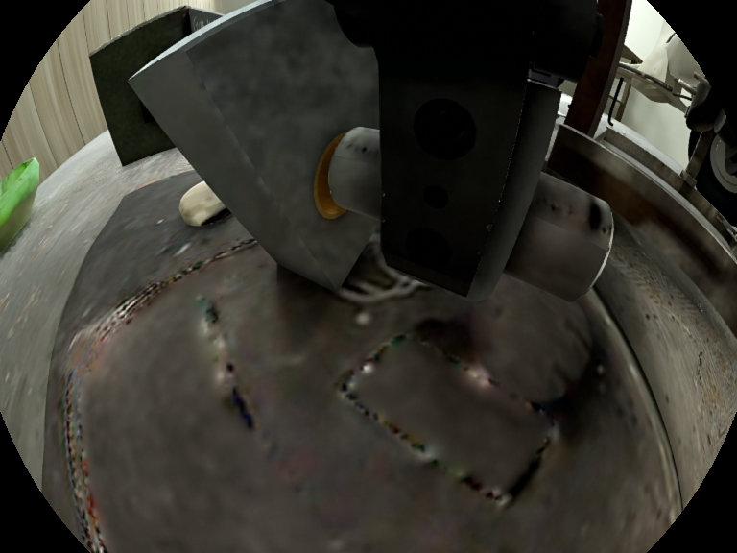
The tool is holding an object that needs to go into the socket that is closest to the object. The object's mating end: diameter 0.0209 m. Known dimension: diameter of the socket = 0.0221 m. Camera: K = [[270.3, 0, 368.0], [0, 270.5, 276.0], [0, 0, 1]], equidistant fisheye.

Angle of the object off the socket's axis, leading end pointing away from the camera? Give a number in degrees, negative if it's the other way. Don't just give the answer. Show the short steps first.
If it were straight, the object would be seen about 60° from end-on
It's seen about 59° from end-on
Its back end leans 60 - 59 = 1° towards the camera, so its leading end points away from the camera
Answer: 1
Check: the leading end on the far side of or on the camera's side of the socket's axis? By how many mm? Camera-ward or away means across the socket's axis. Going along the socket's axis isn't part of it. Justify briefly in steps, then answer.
Leading end at [351, 167], socket at [342, 176]
Gap along the axis ≈ 4.6 mm
Pushed straight in, it lands at [335, 163]
Its miss has a component of 10.0 px towards the camera
Scale that way ≈ 1.99 px/mm
Offset = 10.0 / 1.99 = 5.0 mm
Answer: 5.0 mm to the camera's side
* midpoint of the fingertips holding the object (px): [464, 208]
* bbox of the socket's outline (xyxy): [317, 136, 363, 214]
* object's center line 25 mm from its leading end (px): [448, 194]
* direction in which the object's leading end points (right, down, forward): [-0.86, -0.38, 0.34]
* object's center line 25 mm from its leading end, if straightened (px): [448, 196]
